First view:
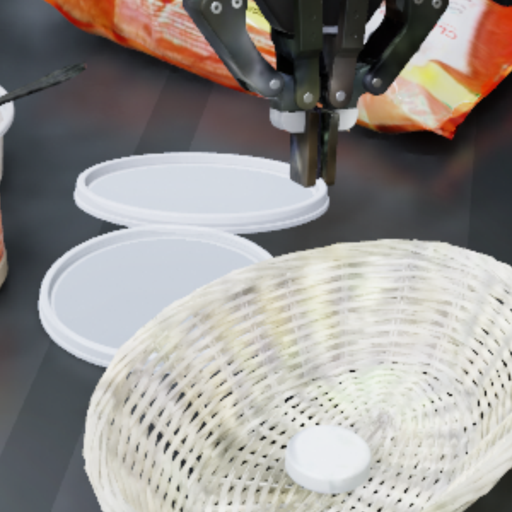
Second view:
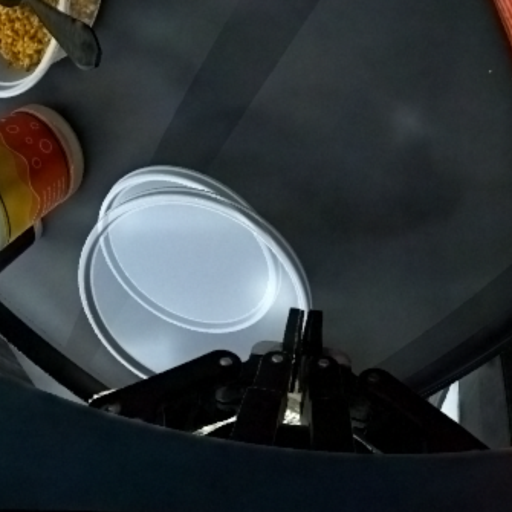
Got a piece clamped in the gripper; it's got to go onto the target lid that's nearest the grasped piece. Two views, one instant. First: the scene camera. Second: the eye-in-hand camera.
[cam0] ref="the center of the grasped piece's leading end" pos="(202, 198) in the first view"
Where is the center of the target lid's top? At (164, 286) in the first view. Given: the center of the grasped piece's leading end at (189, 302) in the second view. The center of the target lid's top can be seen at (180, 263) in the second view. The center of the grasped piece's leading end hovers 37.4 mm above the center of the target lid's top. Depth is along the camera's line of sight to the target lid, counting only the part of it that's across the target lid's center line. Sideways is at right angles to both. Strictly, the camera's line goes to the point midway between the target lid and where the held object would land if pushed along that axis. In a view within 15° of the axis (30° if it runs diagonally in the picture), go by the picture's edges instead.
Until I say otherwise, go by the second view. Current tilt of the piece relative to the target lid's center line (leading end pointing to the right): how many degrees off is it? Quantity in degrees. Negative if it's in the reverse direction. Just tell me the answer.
0

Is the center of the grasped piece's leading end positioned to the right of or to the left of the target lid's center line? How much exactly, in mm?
16.1 mm right

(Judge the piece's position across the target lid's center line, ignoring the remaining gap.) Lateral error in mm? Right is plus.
16.1 mm

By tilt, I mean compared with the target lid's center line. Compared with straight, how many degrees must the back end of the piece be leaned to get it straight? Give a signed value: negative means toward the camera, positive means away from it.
+15°

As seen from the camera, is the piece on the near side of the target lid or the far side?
near

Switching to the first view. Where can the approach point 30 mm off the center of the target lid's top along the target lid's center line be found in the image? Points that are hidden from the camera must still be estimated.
(162, 231)

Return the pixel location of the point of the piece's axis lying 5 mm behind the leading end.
(202, 188)

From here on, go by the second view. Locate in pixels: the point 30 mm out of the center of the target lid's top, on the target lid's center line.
(156, 296)

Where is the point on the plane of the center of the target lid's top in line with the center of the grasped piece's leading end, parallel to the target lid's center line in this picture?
(216, 258)

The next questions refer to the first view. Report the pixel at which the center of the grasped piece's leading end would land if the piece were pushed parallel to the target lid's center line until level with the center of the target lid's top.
(203, 265)

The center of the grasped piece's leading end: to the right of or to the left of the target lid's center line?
right

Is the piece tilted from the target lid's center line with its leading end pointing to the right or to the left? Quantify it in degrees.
3° left
